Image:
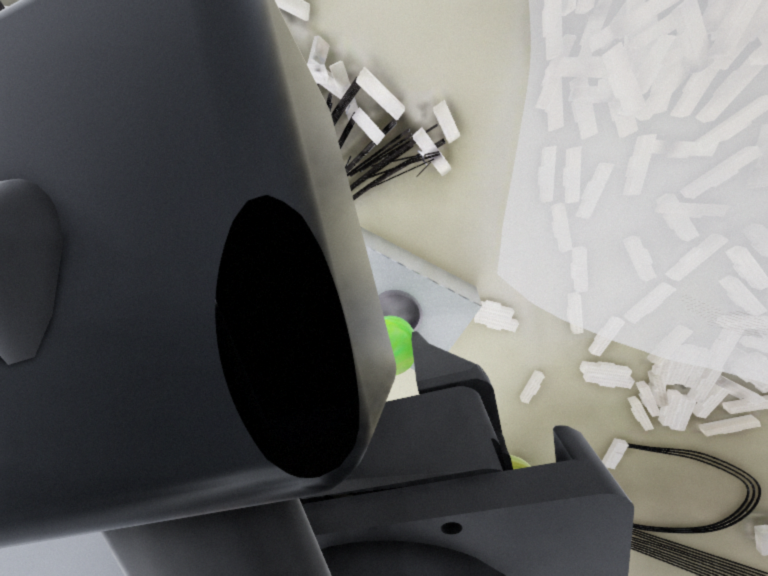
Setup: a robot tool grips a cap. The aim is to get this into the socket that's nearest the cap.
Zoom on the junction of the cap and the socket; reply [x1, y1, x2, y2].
[310, 270, 440, 400]
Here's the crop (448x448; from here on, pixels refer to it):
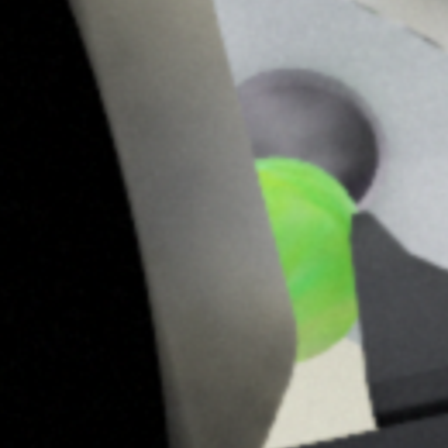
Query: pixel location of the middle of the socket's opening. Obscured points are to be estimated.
(297, 152)
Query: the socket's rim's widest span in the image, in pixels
163 px
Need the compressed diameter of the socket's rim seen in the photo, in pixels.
141 px
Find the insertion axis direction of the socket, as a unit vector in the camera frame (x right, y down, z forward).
[0.20, -0.38, 0.90]
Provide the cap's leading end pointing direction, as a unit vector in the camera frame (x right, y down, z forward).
[0.07, -0.24, 0.97]
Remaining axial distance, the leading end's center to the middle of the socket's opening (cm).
1.7 cm
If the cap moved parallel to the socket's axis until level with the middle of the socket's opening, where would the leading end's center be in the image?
(294, 187)
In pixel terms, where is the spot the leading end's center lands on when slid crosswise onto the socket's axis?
(281, 197)
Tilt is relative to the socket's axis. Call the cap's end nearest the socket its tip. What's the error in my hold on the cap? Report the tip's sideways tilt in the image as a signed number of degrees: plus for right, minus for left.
-5°
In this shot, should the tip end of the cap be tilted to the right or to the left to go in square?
It should be tilted to the right.
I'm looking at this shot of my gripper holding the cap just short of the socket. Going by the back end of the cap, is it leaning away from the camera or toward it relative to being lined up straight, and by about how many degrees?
Toward the camera, 10°
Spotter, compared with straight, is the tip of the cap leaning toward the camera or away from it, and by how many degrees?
Away from the camera, 10°
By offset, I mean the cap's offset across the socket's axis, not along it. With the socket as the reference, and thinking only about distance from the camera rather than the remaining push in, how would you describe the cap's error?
Further from the camera than the target
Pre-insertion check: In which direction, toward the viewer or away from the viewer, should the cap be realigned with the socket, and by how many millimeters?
Toward the viewer, 8 mm
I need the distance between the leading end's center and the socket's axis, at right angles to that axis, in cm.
0.8 cm
